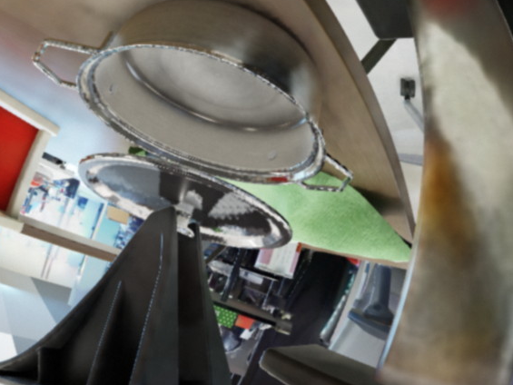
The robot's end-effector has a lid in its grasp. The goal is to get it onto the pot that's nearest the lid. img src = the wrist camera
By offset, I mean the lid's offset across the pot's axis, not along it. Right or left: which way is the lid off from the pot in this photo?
It's off to the right.
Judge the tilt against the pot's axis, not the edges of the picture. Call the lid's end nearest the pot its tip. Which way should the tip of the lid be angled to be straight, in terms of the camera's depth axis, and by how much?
Toward the camera, 6°
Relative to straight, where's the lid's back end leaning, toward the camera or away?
It's leaning toward the camera.
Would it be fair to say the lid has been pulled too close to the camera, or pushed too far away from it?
pushed
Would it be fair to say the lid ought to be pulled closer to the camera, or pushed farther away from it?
pulled
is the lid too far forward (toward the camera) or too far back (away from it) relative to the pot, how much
too far back, 23.6 mm
